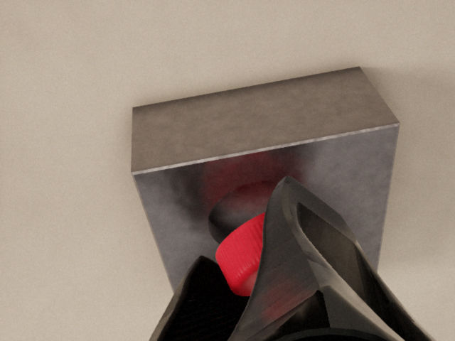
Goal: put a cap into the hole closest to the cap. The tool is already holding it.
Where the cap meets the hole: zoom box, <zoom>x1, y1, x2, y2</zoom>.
<zoom>170, 140, 360, 330</zoom>
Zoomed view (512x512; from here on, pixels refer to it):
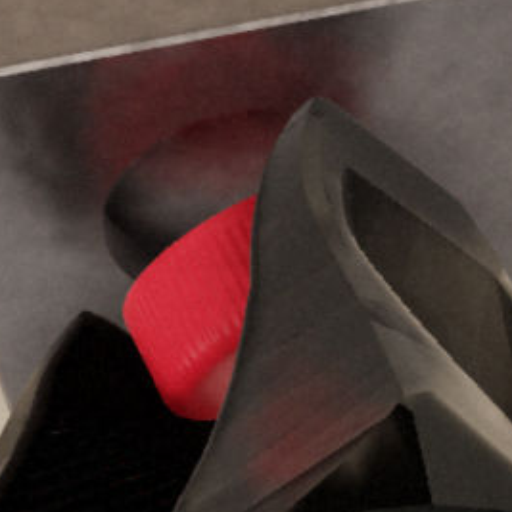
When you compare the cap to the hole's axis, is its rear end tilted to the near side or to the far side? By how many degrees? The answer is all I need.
Far side, 19 degrees
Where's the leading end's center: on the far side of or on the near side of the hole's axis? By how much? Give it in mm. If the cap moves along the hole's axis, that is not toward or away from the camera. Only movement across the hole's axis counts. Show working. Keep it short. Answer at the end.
Leading end at [253, 256], hole at [240, 212]
Gap along the axis ≈ 7.8 mm
Pushed straight in, it lands at [239, 202]
Its miss has a component of 9.7 px to the near side
Scale that way ≈ 6.08 px/mm
Offset = 9.7 / 6.08 = 1.6 mm
Final answer: Near side, 1.6 mm
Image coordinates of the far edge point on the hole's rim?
[262, 296]
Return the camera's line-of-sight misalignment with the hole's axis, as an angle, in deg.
48 degrees
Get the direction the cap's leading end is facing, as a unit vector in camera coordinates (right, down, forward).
[-0.41, -0.77, 0.49]
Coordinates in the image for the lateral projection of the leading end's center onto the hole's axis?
[254, 265]
